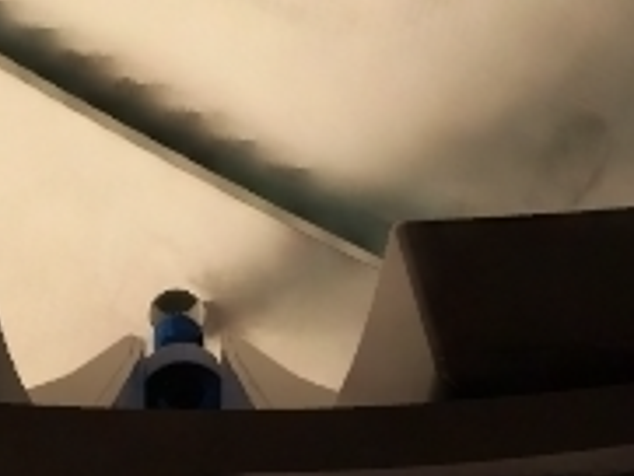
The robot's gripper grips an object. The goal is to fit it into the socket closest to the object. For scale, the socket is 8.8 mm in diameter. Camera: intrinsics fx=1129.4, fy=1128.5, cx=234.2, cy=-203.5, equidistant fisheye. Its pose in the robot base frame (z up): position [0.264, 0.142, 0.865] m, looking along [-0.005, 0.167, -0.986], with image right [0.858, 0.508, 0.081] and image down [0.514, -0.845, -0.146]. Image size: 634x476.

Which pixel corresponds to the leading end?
(177, 335)

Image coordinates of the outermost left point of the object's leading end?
(153, 337)

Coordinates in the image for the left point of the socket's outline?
(149, 316)

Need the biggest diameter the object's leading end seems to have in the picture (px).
49

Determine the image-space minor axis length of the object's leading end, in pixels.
44

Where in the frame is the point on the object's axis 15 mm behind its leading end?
(181, 368)

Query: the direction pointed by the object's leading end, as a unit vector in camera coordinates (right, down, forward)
[-0.08, 0.13, 0.99]

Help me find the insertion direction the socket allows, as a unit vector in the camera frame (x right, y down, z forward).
[-0.08, 0.15, 0.99]

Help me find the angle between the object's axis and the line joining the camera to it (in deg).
20

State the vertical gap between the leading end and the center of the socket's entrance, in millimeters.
5.0

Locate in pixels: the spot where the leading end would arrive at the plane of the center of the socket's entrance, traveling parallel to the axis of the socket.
(176, 326)

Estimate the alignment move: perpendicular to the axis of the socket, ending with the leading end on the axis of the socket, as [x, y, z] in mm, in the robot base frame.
[-1.1, 1.8, 0.0]

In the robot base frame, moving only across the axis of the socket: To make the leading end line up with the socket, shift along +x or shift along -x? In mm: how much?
1.1 mm -x

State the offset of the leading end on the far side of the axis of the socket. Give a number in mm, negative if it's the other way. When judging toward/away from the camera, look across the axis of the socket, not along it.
2.1

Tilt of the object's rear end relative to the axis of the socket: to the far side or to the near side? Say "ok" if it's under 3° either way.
ok

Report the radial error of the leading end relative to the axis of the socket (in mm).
2.1
